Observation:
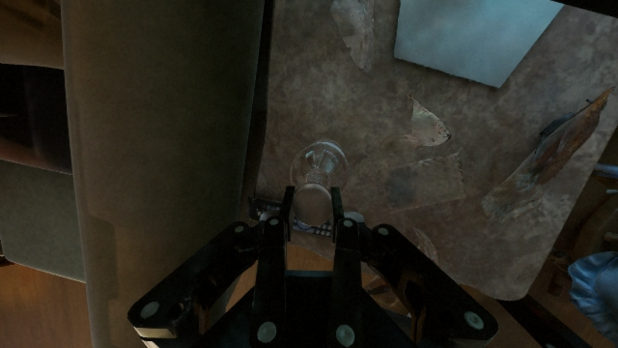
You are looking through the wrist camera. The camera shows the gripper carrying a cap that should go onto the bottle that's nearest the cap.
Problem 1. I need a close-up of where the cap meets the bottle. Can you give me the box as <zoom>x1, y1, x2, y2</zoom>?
<zoom>260, 140, 360, 240</zoom>
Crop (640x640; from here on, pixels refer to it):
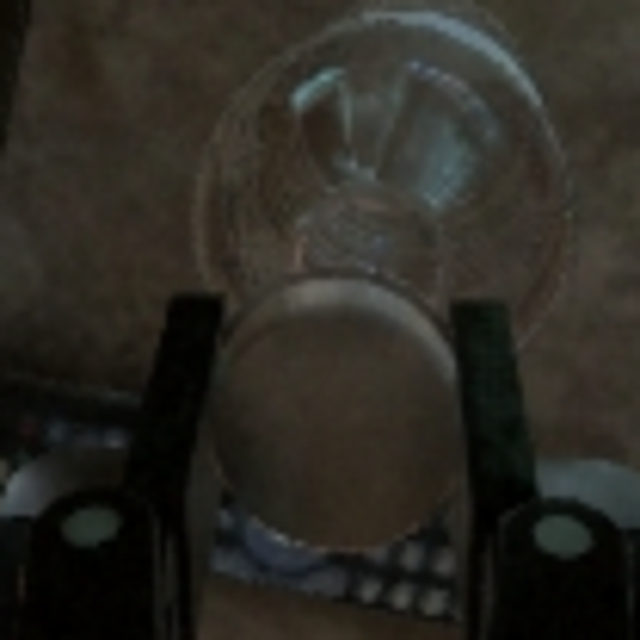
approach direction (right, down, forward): [0.10, -0.22, 0.97]
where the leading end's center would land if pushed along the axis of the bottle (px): (357, 311)
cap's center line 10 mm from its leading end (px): (330, 418)
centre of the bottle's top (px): (365, 282)
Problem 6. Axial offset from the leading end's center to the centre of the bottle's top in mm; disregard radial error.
Can't tell exactly from this far: probably 15 to 35 mm. A closer look would help.
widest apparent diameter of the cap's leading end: 259 px
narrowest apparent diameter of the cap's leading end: 243 px
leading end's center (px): (338, 388)
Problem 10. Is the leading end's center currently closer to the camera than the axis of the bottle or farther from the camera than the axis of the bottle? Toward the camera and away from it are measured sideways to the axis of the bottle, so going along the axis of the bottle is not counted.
farther
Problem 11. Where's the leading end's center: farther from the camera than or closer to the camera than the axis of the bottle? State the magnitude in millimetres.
4.4 mm farther
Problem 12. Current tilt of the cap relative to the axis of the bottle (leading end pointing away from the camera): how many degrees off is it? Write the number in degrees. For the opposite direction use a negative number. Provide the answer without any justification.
1
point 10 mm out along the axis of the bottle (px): (360, 303)
